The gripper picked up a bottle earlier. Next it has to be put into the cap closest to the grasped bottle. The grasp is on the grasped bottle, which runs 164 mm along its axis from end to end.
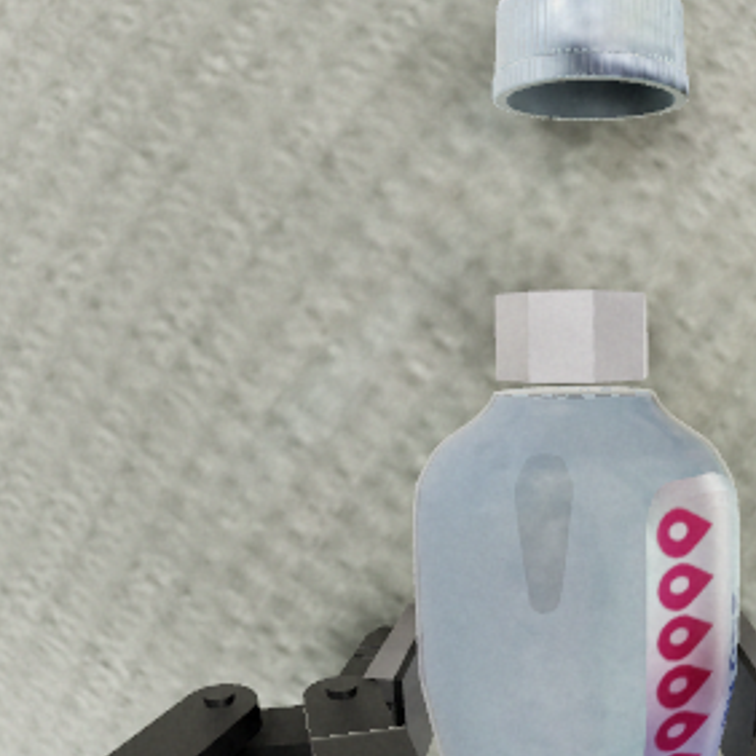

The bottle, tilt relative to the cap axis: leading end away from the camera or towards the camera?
away
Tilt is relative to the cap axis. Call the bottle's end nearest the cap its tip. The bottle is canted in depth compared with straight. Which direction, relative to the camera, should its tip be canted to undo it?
Toward the camera
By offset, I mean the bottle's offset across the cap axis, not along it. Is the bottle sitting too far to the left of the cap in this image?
Yes
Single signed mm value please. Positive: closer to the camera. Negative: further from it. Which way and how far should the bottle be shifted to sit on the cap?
4.0
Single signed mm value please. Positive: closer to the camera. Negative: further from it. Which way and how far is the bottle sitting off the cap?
-4.0
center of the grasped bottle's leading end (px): x=572, y=293
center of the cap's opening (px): x=590, y=100
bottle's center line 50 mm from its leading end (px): x=574, y=588
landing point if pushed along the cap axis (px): x=572, y=105
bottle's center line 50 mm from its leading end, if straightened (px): x=574, y=582
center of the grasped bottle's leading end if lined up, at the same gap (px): x=591, y=294
